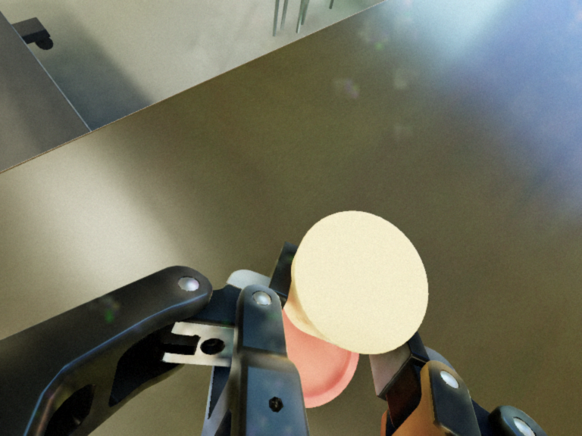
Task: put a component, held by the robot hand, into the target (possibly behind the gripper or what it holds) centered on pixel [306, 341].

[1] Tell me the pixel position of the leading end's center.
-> [318, 295]
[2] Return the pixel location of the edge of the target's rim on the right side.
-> [352, 341]
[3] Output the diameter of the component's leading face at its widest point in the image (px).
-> 79 px
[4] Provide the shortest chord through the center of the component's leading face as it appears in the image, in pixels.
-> 72 px
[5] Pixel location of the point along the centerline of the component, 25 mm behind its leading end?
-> [335, 287]
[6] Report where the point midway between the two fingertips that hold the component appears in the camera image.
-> [332, 282]
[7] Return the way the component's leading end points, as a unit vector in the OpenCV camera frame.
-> [-0.19, 0.38, 0.91]
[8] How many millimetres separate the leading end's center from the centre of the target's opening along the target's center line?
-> Unclear from nearly end-on: roughly 0 to 7 mm. A side view would settle it.
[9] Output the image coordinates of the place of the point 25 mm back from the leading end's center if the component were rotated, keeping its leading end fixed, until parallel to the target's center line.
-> [333, 290]
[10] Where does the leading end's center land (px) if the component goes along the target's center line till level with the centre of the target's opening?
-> [316, 295]
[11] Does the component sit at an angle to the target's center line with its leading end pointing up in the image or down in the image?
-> Down
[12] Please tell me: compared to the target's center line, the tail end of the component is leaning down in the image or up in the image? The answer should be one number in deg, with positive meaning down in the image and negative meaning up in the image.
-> -3
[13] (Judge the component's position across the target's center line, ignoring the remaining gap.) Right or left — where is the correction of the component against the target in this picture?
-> Left
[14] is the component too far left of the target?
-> no
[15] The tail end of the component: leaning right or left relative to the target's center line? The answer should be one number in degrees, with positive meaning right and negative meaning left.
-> 2
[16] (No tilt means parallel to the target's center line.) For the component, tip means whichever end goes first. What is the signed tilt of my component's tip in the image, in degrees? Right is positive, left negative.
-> -2°
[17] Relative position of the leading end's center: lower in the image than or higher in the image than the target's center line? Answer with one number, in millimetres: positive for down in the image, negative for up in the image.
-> -21
